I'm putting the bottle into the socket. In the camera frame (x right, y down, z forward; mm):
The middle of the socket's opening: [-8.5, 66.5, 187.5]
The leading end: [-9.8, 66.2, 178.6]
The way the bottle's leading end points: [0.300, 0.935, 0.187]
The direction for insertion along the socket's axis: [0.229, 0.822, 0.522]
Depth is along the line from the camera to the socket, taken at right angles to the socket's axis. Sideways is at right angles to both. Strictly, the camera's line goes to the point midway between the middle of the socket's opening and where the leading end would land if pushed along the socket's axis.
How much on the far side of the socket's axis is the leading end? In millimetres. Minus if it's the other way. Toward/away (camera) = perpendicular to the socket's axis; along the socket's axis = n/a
-6.9
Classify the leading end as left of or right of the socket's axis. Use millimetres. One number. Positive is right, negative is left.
-2.7
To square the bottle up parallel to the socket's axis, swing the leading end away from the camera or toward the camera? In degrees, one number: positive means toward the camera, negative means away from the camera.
-21
